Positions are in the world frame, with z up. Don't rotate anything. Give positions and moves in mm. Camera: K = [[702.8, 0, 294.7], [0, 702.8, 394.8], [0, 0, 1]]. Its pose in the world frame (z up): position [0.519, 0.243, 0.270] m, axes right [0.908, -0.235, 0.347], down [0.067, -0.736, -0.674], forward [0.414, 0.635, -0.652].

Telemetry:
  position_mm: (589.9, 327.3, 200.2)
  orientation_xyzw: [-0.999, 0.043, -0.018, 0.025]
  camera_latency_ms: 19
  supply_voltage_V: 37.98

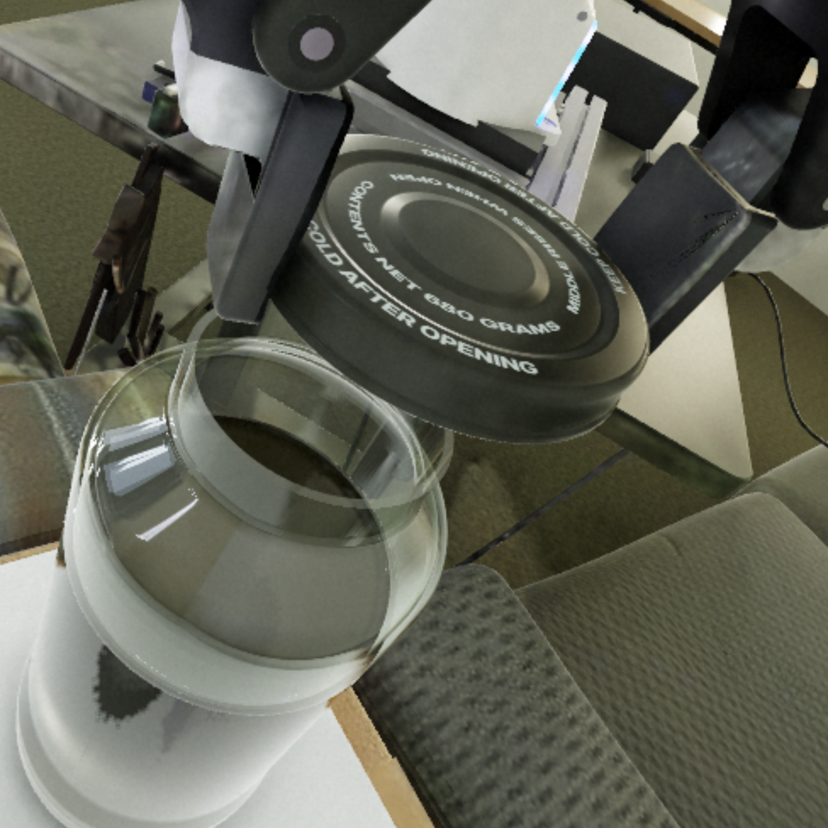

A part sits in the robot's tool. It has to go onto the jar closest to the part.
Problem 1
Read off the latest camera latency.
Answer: 19 ms

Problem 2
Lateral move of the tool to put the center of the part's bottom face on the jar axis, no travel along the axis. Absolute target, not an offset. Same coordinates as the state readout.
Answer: (585.5, 336.7, 200.2)

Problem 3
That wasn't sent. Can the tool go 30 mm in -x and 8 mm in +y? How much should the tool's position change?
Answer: (-30.0, 8.0, 0.0)
